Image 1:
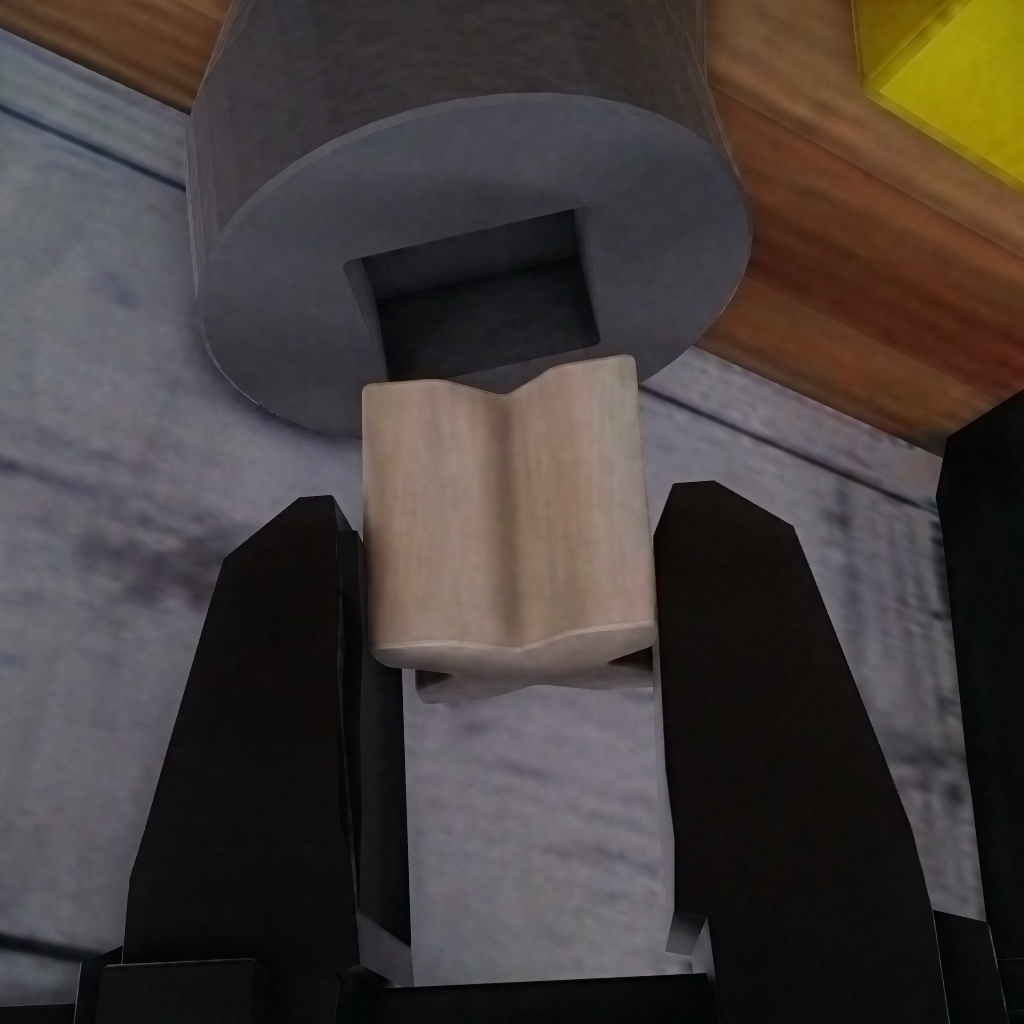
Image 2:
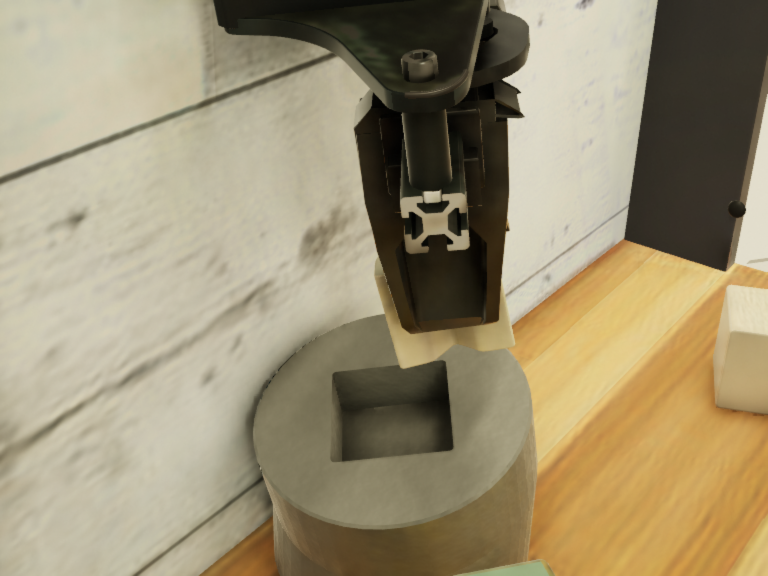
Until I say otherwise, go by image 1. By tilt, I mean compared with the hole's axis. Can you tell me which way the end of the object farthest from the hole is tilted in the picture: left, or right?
Left
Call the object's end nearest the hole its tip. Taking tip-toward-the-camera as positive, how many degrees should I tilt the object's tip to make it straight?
-5 degrees
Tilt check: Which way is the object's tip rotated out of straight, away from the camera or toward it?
The tip is rotated 5° toward the camera.
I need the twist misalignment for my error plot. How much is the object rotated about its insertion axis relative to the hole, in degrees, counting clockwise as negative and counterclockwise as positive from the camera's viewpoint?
3°
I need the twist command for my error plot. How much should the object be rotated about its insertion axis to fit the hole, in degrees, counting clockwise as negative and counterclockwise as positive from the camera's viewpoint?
-3°
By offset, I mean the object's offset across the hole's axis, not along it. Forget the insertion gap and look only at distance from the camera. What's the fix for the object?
Move it away from the camera.
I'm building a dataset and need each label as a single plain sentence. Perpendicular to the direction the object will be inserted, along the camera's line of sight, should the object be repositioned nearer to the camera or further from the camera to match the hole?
It should be repositioned further from the camera.
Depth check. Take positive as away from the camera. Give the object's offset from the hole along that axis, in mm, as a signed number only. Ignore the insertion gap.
-17.7
